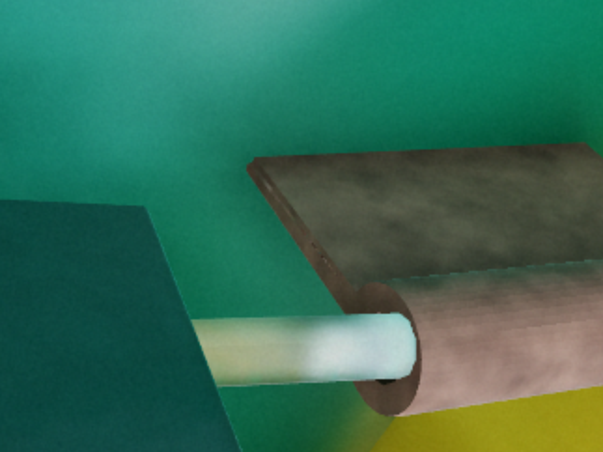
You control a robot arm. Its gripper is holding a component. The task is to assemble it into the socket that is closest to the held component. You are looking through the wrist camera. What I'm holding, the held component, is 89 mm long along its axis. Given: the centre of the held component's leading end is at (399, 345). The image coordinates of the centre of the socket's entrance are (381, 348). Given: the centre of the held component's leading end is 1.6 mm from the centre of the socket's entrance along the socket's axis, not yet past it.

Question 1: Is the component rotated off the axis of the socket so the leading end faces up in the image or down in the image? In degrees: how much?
Down, 4 degrees
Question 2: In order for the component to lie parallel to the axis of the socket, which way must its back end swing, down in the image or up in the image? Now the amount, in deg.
Down, 4 degrees
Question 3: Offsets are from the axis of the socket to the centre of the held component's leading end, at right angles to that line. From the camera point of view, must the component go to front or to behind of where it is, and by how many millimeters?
To behind, 5.1 mm
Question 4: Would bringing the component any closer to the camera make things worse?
Yes
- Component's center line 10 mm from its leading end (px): (291, 349)
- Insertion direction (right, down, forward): [0.90, -0.03, 0.44]
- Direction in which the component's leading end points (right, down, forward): [0.94, 0.03, 0.34]
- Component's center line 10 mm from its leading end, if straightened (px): (297, 358)
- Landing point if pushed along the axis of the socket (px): (414, 343)
